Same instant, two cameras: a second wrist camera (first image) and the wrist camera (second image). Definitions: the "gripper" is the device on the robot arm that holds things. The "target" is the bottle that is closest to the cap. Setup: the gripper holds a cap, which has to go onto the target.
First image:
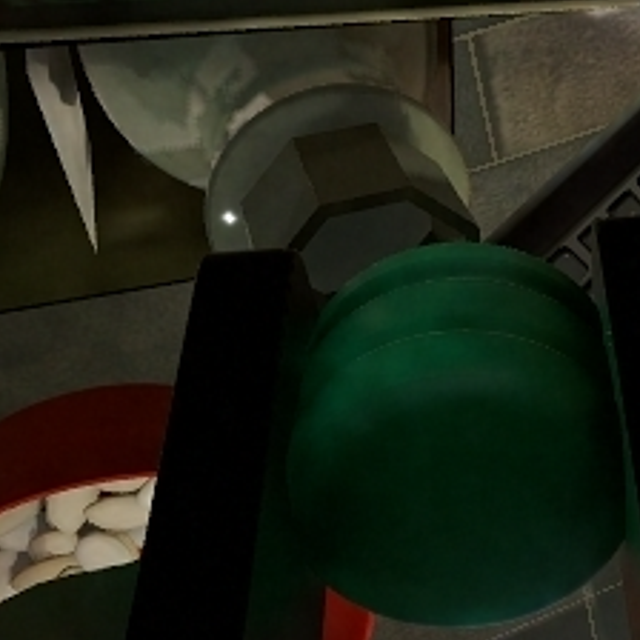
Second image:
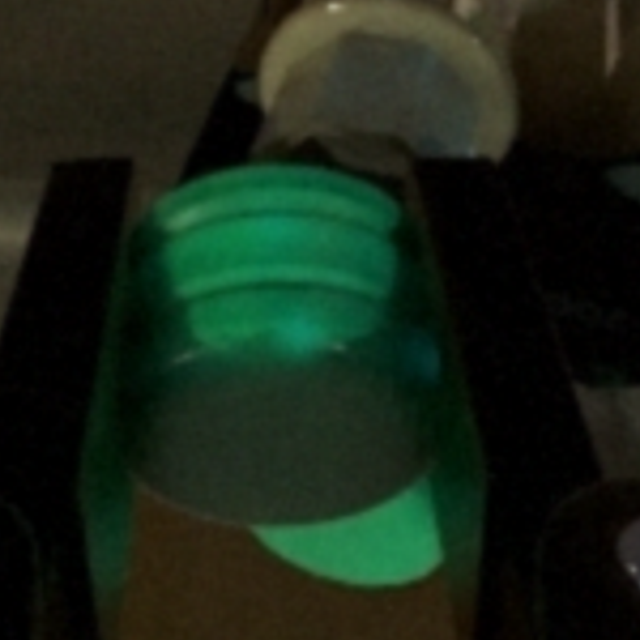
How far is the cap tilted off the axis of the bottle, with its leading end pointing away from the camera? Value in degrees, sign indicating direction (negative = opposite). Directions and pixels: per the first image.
6
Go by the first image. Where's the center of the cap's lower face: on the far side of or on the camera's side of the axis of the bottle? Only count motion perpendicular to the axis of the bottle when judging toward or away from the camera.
Far side
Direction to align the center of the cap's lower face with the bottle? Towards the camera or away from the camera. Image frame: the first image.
Towards
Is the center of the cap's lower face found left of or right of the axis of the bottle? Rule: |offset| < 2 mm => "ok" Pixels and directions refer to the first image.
Right
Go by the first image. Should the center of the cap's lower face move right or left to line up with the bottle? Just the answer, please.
Left
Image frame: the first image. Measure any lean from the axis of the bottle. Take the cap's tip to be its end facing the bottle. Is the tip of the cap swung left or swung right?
It's swung right.
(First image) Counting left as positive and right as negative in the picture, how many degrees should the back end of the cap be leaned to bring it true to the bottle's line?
-15°
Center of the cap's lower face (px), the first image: (461, 370)
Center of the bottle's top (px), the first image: (380, 289)
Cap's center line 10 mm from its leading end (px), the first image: (463, 450)
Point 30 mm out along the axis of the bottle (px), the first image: (483, 522)
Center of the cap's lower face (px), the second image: (275, 267)
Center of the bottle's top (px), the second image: (350, 206)
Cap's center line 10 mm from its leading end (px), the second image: (276, 368)
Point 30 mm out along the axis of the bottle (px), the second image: (259, 494)
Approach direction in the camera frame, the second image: [0.28, -0.59, 0.75]
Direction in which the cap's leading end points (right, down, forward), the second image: [0.01, -0.64, 0.77]
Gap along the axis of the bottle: 10.9 mm
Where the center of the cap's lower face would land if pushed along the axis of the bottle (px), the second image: (307, 179)
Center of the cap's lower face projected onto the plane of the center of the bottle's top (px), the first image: (427, 300)
